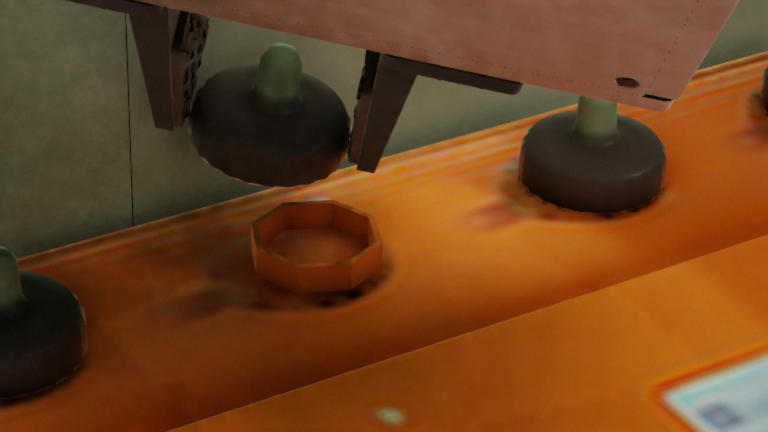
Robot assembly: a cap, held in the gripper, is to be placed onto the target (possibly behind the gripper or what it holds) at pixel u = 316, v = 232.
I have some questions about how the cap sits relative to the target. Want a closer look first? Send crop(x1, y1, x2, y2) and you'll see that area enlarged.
crop(100, 40, 490, 430)
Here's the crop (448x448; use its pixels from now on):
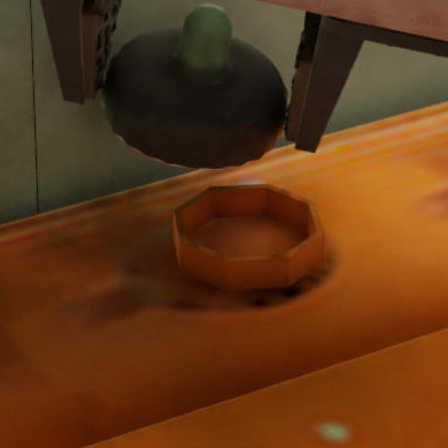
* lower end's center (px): (191, 117)
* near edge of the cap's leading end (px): (188, 171)
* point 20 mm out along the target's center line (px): (249, 132)
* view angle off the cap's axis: 56°
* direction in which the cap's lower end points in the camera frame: [-0.18, 0.79, 0.58]
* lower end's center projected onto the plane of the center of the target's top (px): (191, 201)
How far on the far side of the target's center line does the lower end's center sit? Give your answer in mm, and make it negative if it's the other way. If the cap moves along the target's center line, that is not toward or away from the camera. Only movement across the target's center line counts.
+7.4
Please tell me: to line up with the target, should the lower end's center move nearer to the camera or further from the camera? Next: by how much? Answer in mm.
nearer, 7.4 mm
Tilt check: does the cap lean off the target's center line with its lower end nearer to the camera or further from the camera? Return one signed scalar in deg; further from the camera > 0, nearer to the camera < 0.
+6
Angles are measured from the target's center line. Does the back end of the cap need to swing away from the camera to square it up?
Yes
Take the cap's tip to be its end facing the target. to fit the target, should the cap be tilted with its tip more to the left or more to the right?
right
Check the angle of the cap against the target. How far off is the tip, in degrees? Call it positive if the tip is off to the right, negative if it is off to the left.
-8°
